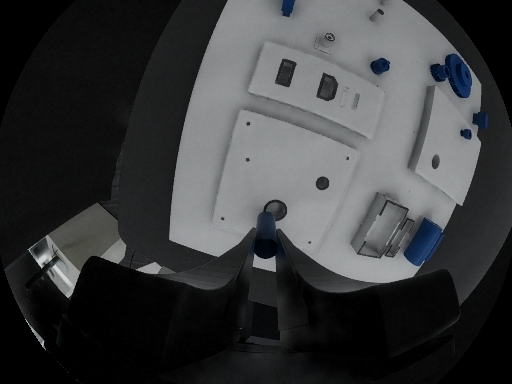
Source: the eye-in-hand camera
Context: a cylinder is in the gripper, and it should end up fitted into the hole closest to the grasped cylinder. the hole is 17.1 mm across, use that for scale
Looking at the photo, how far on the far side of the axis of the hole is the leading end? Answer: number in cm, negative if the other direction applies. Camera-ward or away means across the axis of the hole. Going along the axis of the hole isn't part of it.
0.53

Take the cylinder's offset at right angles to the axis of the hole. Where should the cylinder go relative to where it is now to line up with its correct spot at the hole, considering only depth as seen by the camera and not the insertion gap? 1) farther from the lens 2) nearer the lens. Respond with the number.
2

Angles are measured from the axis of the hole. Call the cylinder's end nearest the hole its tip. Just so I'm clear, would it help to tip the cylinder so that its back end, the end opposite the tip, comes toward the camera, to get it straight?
No

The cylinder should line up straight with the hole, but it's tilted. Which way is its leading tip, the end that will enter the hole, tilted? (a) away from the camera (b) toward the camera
a
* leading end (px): [266, 219]
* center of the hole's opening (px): [275, 211]
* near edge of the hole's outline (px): [275, 202]
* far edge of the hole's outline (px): [275, 219]
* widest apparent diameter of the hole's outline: 19 px
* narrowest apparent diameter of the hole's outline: 17 px
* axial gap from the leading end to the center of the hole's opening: 0.58 cm
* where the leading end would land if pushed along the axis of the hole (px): [266, 216]
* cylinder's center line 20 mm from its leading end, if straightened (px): [265, 231]
